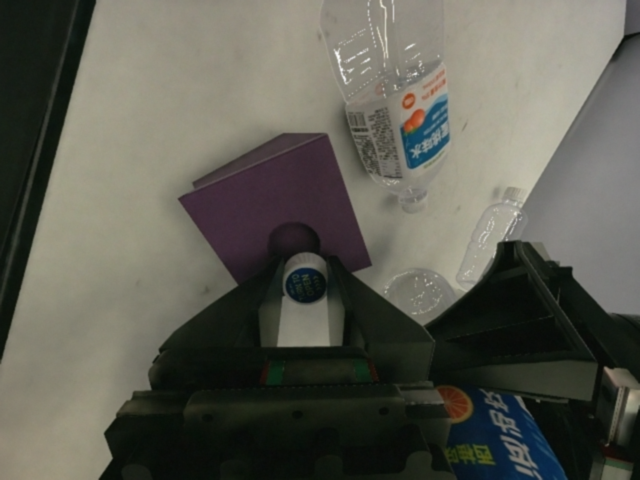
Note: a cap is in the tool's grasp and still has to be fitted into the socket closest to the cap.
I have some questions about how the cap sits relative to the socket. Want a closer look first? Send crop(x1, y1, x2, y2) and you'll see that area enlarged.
crop(240, 200, 370, 330)
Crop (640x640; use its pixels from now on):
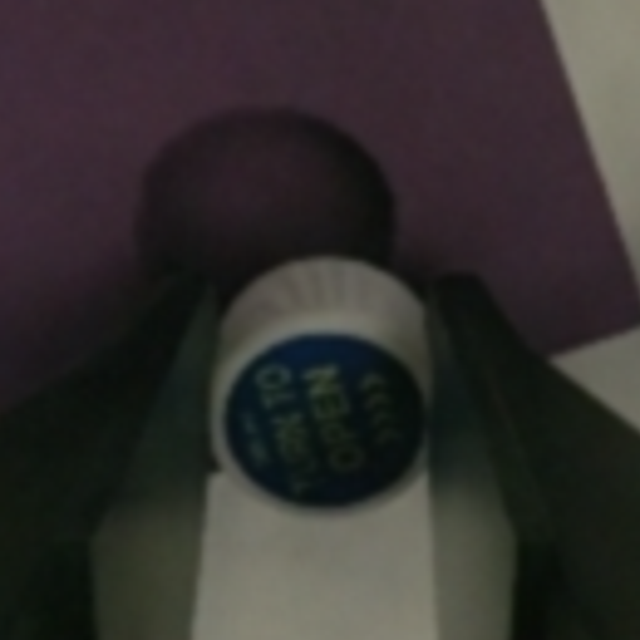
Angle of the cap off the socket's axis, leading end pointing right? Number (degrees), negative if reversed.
1
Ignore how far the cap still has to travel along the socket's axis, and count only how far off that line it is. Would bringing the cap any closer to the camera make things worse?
No
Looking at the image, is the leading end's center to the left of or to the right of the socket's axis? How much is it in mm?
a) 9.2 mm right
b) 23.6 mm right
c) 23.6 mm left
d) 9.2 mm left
a
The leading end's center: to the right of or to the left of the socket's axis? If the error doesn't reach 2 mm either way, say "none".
right
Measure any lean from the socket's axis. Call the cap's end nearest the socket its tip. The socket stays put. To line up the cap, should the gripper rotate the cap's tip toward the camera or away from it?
Rotate the tip 6° toward the camera.
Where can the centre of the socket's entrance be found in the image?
[265, 228]
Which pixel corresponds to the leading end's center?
[326, 359]
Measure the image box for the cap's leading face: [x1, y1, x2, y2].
[214, 257, 438, 454]
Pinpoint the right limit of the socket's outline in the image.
[396, 236]
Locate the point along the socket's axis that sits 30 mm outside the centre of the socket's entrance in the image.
[249, 361]
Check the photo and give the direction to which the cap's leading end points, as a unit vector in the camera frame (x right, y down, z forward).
[-0.05, -0.35, 0.93]
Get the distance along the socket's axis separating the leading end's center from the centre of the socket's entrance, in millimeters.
4.1 mm
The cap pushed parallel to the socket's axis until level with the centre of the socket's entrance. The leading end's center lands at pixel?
[327, 342]
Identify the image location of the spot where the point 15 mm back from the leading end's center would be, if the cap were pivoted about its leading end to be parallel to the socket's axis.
[325, 429]
